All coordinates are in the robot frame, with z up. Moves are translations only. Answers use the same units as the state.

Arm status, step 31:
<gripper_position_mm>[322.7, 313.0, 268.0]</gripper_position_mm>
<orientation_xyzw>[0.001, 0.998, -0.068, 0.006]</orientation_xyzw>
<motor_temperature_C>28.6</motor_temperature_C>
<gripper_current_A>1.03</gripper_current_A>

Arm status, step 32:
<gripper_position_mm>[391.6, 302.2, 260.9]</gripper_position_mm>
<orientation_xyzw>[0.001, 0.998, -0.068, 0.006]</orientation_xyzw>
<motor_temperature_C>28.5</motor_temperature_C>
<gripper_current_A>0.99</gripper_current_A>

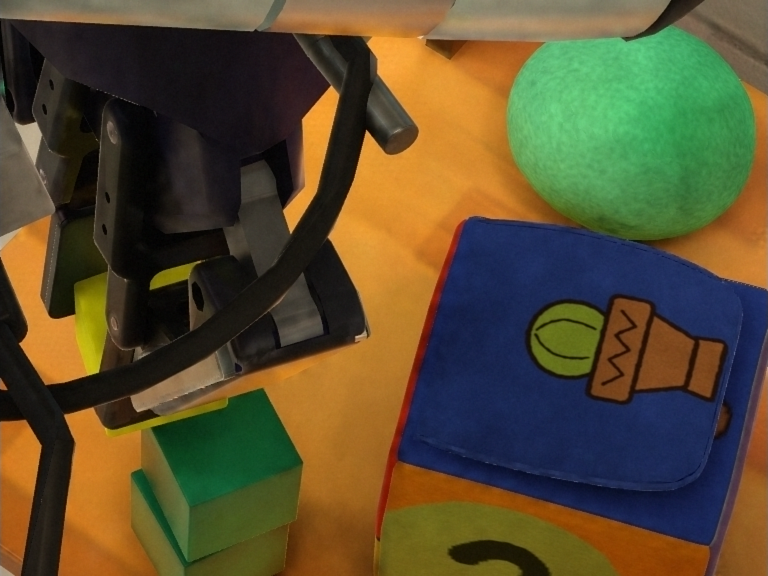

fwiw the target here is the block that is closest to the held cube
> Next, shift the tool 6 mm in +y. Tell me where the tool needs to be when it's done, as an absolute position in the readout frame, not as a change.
[391.6, 308.2, 260.9]
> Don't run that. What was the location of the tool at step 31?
[322.7, 313.0, 268.0]
